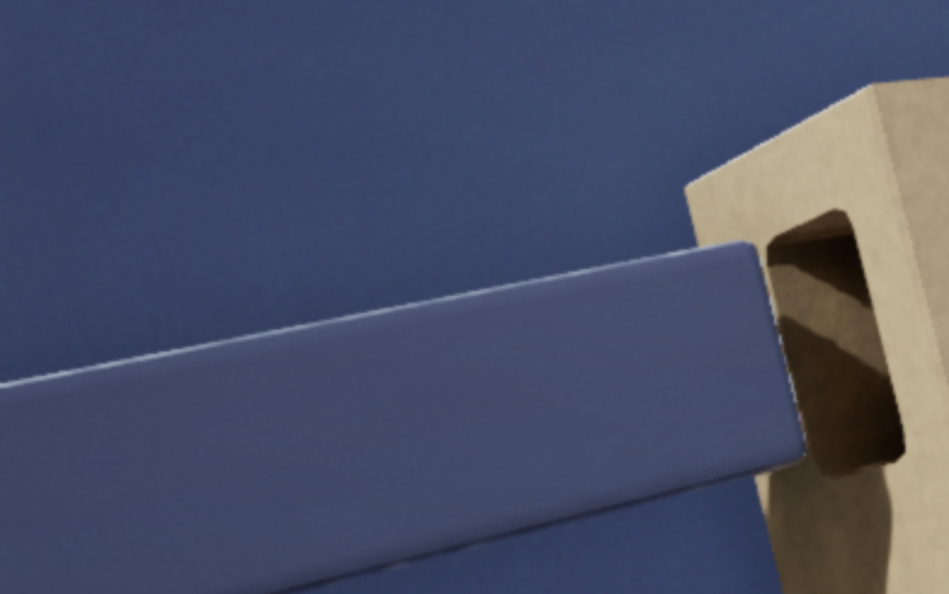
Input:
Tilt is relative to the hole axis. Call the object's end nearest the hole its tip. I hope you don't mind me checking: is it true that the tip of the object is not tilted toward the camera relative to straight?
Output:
No
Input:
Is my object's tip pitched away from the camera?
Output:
No.
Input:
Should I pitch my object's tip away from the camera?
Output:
Yes.
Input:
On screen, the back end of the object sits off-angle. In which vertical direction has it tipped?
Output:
Down
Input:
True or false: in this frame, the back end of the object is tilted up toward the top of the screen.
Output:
False
